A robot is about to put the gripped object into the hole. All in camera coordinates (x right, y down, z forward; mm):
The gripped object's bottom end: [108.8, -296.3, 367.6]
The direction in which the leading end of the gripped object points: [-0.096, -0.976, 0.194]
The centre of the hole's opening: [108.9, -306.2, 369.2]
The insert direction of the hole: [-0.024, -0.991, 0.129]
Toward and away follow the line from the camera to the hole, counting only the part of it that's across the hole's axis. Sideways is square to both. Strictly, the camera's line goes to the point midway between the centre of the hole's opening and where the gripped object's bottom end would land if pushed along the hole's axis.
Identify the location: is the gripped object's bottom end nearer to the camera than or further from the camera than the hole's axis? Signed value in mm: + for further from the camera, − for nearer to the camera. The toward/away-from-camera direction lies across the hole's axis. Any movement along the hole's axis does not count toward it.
-0.4
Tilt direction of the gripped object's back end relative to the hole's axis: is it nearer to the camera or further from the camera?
Nearer
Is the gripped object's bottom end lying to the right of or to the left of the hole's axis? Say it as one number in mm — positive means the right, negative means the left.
-0.2
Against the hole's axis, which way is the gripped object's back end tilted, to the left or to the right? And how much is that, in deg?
5.2° right
